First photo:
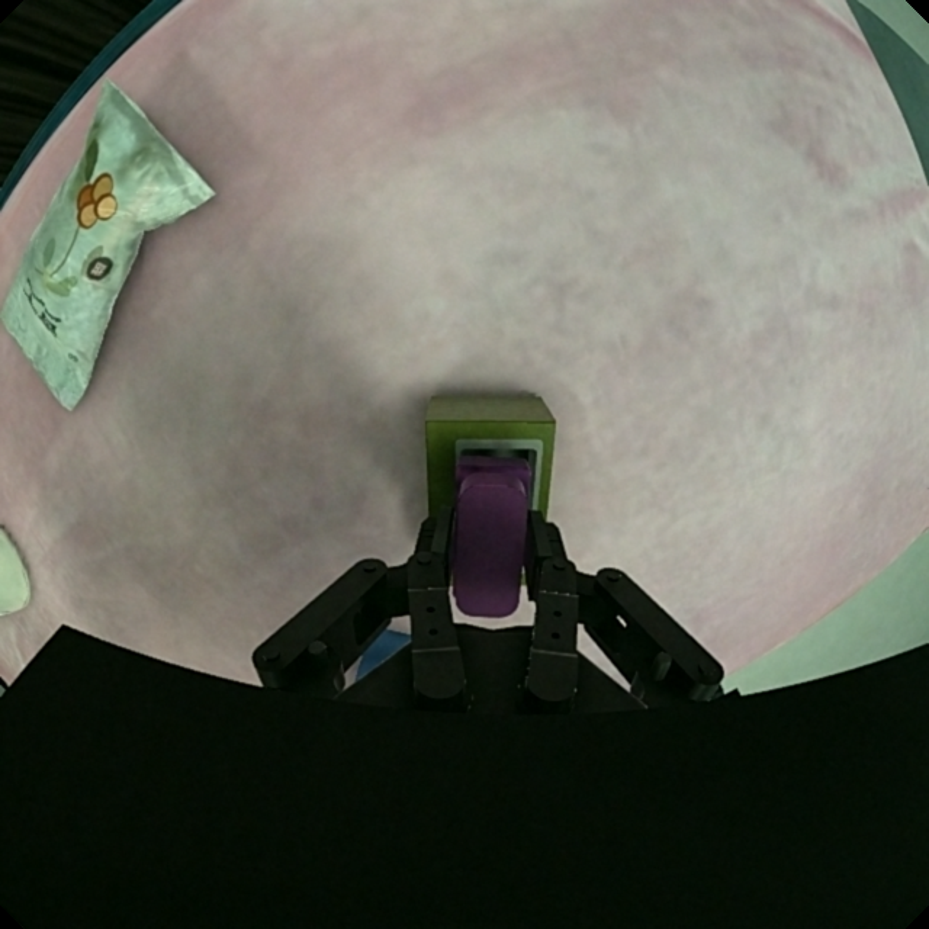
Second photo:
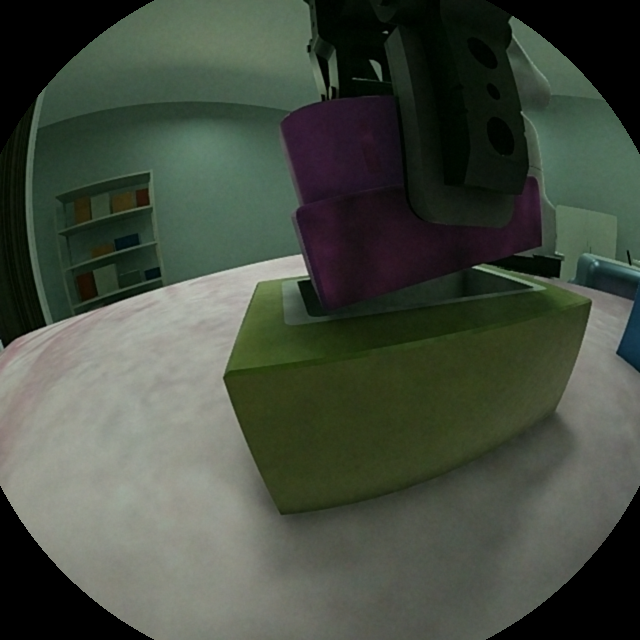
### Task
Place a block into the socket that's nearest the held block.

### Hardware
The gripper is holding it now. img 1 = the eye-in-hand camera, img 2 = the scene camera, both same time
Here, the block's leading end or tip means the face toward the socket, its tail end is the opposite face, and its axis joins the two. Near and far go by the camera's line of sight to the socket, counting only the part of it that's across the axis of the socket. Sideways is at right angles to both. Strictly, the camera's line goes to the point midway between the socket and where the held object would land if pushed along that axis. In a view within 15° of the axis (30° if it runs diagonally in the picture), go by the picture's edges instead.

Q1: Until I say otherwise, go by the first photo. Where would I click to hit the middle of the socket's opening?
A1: (496, 512)

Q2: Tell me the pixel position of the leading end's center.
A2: (489, 522)

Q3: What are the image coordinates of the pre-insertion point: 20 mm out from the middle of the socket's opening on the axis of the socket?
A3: (499, 535)

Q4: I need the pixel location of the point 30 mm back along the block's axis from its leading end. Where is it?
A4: (489, 548)

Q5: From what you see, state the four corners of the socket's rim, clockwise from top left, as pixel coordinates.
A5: (460, 448), (537, 449), (526, 566), (460, 567)

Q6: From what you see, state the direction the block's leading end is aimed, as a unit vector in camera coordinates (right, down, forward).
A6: [0.04, -0.23, 0.97]

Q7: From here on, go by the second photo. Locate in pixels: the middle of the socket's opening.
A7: (420, 281)

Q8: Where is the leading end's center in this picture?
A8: (429, 255)

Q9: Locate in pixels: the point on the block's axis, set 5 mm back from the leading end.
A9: (427, 236)

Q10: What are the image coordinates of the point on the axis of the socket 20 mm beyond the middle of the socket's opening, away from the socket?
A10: (418, 209)

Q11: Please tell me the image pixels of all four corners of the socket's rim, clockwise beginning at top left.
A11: (296, 280), (466, 265), (536, 287), (309, 318)

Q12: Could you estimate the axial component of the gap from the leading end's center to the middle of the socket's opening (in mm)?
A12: 7.7 mm

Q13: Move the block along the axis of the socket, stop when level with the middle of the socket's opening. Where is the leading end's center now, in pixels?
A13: (429, 284)

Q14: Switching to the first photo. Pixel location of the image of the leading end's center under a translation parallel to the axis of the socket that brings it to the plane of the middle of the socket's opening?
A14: (488, 513)

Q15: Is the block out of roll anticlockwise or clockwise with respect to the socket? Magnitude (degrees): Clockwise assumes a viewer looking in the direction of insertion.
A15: clockwise, 1°

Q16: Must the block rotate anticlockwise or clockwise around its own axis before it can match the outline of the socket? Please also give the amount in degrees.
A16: anticlockwise, 1°

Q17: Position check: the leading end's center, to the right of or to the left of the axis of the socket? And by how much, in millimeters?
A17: left, 4.0 mm

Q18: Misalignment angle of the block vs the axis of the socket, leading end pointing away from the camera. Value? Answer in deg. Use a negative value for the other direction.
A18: 11

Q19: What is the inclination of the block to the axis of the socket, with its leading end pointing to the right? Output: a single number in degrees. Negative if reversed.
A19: 1

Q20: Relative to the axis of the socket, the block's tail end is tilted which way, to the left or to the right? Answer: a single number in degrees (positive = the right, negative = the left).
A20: -1

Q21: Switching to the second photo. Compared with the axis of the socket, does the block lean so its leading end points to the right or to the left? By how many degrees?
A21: right, 8°

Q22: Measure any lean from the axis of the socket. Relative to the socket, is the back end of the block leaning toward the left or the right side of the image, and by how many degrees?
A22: Toward the left side, 8 degrees
